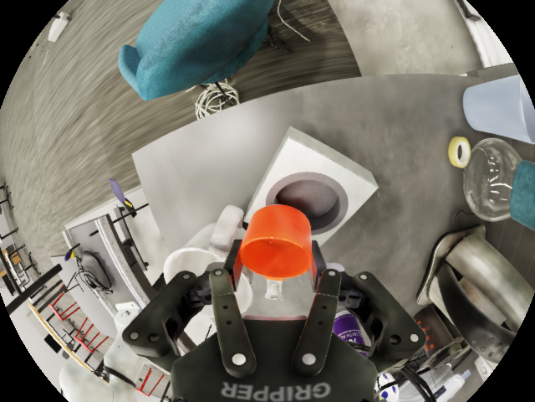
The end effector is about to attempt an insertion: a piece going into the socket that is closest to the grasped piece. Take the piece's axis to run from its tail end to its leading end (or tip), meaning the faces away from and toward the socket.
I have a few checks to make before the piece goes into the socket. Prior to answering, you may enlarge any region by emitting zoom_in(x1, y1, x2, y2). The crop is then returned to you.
zoom_in(190, 150, 390, 350)
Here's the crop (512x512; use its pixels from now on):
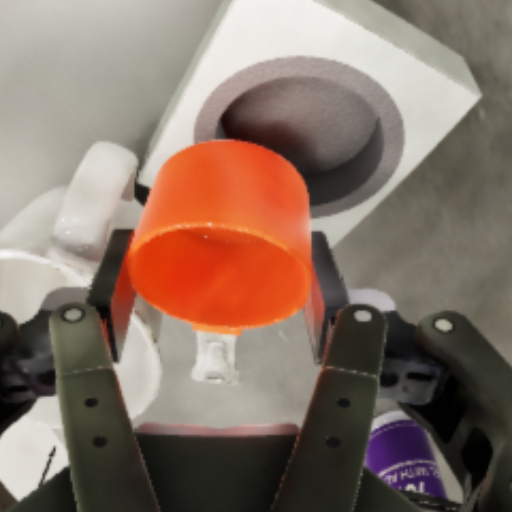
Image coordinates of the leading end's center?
(231, 195)
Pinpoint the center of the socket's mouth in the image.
(299, 149)
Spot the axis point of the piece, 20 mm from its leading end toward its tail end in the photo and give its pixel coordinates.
(224, 242)
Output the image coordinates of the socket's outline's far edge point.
(291, 207)
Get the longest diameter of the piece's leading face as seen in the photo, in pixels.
150
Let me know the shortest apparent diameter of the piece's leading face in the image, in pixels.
104
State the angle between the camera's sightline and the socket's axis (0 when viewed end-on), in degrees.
41
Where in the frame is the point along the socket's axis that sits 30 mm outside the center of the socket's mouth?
(299, 219)
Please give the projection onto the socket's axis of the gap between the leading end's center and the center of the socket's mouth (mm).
10.8
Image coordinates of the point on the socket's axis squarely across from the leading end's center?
(299, 172)
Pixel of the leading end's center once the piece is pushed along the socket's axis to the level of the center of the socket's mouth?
(234, 172)
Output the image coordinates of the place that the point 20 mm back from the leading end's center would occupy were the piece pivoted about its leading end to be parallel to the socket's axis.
(224, 243)
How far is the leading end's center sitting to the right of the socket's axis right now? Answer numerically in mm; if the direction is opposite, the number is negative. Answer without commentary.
-21.3
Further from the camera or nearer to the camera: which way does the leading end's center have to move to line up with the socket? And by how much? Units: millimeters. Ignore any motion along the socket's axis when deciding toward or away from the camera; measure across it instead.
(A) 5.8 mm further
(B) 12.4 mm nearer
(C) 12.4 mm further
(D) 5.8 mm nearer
B
